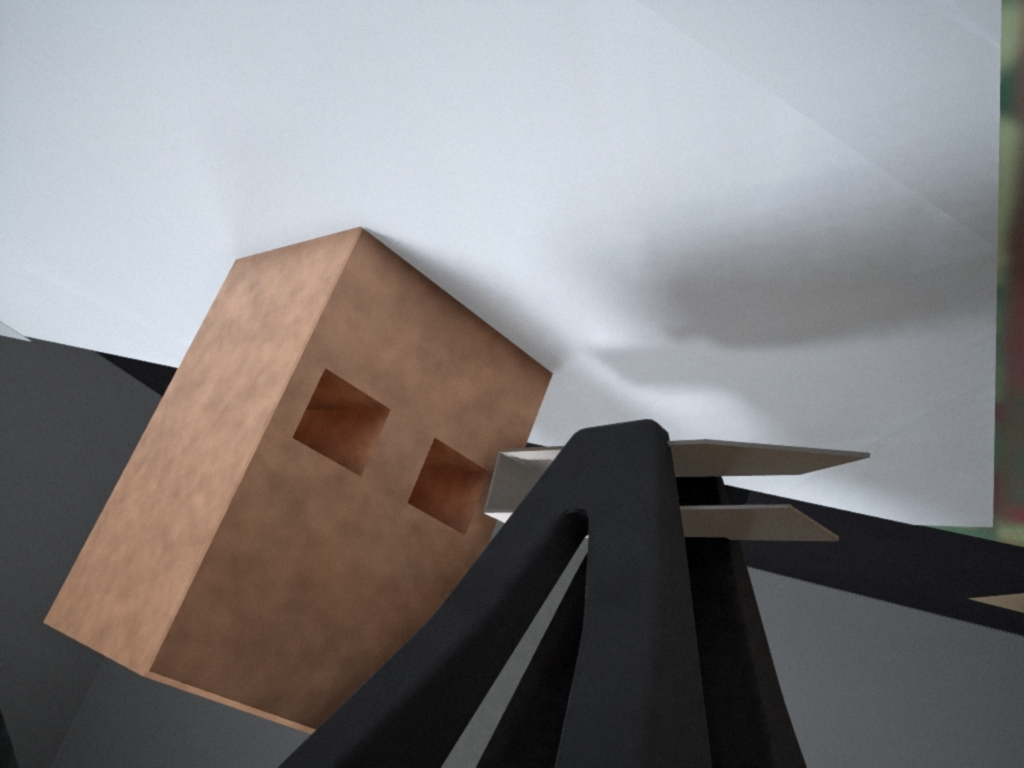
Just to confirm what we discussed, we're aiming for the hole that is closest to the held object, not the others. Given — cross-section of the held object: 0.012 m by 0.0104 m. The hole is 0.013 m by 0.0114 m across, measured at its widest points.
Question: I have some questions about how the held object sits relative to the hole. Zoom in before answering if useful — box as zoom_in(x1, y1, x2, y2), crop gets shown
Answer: zoom_in(340, 290, 780, 730)
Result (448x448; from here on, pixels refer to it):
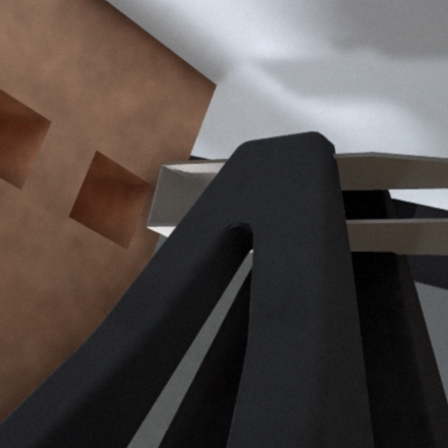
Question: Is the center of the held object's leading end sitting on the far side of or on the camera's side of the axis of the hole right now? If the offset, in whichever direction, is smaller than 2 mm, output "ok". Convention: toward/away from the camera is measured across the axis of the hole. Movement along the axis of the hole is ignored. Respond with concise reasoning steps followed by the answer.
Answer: Leading end at (180, 207), hole at (112, 200)
Gap along the axis ≈ 10.4 mm
Pushed straight in, it lands at (137, 203)
Its miss has a component of 25.5 px away from the camera
Scale that way ≈ 4.84 px/mm
Offset = 25.5 / 4.84 = 5.3 mm
Final answer: Far side
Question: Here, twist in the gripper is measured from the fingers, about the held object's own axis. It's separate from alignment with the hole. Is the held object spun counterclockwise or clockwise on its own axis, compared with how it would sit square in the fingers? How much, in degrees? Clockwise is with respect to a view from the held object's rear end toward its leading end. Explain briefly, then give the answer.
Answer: Across its leading end, its midline runs from (172, 239) to (188, 175)
Square in the fingers, that would run from (169, 238) to (190, 177)
So it's rolled about 7° counterclockwise
Final answer: Counterclockwise, 7°
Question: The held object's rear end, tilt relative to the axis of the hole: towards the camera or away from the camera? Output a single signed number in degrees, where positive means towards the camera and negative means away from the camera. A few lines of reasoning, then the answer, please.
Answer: Leading end at (180, 207)
30 mm back along its center line: (337, 205)
If it were straight, that would be at (333, 221)
The difference has a component of 3.4 px away from the camera
At about 4.81 px/mm, that's 3.4 / 4.81 = 0.7 mm
Its rear end leans asin(0.7 / 30) = 1° that way, so its leading end points towards the camera
Final answer: -1
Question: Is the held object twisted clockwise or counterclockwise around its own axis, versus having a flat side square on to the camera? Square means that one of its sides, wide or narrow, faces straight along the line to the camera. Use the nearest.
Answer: Clockwise
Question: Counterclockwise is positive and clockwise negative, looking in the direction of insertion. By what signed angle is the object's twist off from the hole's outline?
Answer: +5°
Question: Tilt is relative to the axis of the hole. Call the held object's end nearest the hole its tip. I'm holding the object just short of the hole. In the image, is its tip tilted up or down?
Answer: Down
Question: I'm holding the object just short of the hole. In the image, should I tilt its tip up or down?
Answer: Up
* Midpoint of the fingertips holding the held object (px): (315, 160)
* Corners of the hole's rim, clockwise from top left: (96, 150), (152, 185), (127, 249), (68, 216)
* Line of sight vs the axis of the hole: 38°
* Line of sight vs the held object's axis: 44°
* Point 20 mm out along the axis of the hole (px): (198, 208)
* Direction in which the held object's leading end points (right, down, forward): [-0.69, 0.09, 0.72]
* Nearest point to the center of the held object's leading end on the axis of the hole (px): (154, 204)
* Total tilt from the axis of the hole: 4°
